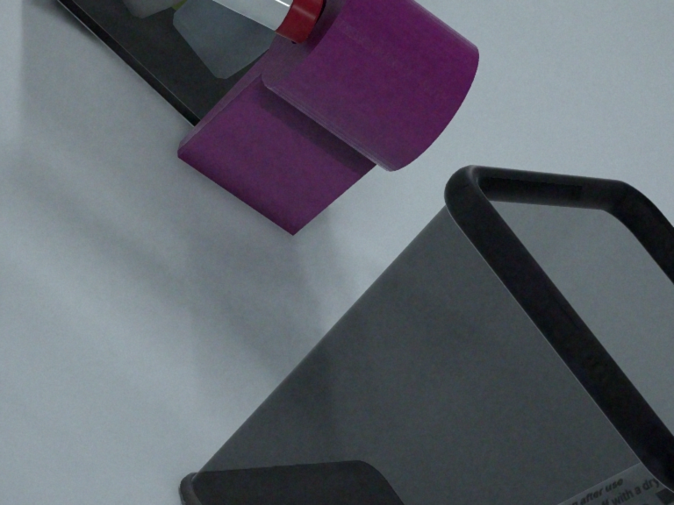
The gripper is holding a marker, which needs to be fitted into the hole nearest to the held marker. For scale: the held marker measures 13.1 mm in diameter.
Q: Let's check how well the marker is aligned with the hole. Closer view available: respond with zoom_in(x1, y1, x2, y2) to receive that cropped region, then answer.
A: zoom_in(230, 0, 360, 130)
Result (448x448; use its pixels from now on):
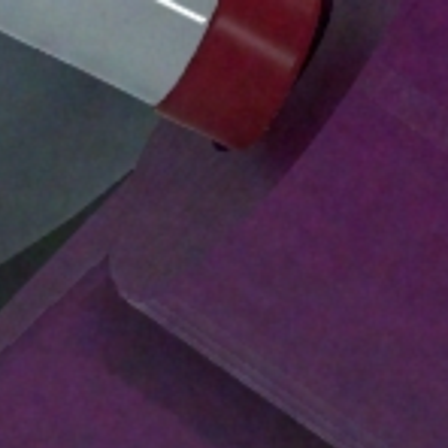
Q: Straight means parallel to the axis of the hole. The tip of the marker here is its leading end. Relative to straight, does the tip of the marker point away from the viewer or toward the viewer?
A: toward
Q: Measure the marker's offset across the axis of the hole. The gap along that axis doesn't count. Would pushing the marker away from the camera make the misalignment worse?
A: No
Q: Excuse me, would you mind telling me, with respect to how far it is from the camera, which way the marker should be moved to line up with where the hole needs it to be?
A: Farther from the camera
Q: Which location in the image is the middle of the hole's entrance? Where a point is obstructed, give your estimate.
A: (272, 71)
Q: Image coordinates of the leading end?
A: (281, 71)
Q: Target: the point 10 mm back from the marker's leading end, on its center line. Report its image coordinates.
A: (157, 11)
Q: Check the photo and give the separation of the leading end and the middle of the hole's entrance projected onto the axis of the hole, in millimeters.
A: 1.9 mm
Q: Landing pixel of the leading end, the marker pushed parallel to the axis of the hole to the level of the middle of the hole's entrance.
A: (302, 86)
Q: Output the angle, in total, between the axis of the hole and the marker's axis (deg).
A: 11°
